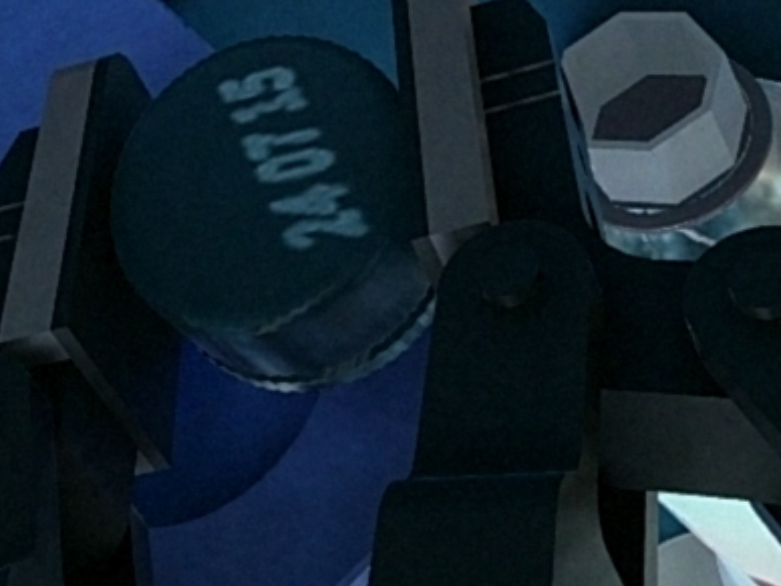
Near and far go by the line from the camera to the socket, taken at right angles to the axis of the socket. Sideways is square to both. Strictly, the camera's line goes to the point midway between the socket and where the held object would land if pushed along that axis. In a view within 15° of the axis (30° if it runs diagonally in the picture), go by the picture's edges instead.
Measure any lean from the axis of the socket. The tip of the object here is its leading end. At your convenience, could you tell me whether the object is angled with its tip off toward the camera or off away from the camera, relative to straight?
Away

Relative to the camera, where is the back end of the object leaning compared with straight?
Toward the camera

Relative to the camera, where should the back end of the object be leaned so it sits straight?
Away from the camera

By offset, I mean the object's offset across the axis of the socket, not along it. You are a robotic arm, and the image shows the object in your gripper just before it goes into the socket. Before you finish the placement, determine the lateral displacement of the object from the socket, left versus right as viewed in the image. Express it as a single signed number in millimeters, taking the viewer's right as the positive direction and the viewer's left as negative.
+19.3 mm
